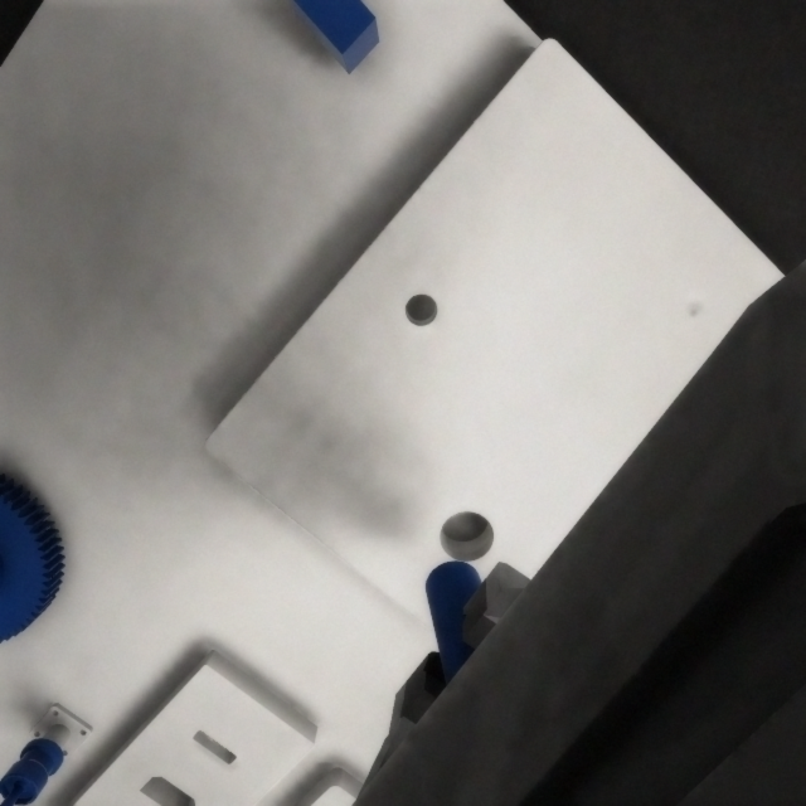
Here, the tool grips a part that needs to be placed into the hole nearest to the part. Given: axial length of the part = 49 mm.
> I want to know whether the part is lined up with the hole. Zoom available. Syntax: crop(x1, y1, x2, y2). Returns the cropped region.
crop(360, 460, 580, 680)
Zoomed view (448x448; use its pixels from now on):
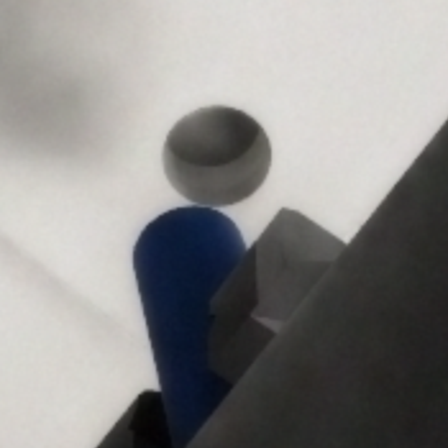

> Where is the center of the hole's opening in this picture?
(216, 156)

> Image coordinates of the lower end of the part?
(188, 252)

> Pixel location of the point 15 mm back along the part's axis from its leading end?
(208, 322)

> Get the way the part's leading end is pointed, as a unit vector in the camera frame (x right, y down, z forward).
[-0.10, -0.31, 0.94]

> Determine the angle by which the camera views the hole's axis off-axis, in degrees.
26

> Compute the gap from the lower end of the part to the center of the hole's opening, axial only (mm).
21

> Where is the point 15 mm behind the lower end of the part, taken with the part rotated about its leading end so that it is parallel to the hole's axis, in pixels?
(195, 314)

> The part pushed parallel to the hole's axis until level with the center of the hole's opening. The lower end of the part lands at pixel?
(179, 182)

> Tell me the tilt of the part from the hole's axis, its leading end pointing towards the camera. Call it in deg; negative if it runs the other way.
6

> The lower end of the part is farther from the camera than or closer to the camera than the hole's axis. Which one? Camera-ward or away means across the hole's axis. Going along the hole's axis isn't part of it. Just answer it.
Farther

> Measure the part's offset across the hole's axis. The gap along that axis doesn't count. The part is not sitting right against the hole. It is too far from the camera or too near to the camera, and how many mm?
Too far from the camera, by 3 mm.

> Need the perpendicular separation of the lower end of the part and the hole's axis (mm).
7
